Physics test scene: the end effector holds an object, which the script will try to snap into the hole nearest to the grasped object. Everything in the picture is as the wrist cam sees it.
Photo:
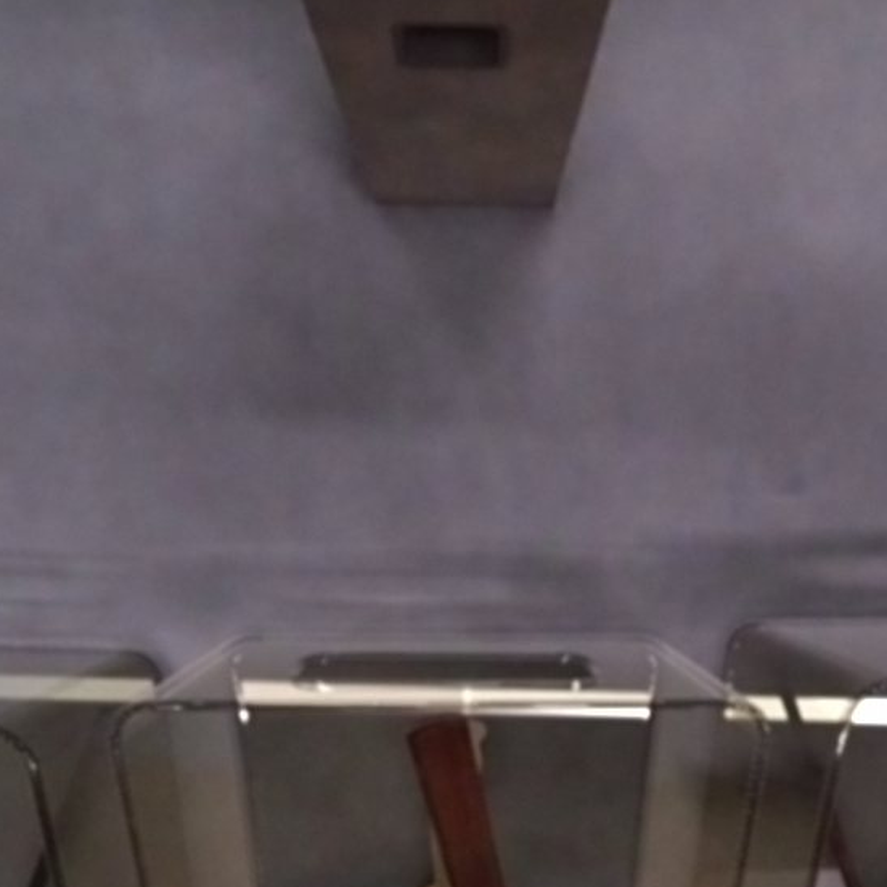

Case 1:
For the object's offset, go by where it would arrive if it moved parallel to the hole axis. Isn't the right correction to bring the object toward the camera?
Yes

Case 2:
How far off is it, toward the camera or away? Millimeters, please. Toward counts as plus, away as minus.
-5.0 mm

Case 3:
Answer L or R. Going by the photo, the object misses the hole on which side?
L

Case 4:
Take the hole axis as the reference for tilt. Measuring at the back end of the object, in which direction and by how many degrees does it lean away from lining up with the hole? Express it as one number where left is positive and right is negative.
-13°

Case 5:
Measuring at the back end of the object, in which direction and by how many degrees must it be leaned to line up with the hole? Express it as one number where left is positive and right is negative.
+13°

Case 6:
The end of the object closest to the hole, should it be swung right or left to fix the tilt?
It should be swung right.

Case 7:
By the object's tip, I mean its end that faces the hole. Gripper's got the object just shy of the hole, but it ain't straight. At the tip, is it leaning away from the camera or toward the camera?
Away

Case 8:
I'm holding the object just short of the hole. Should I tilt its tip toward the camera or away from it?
Toward the camera.
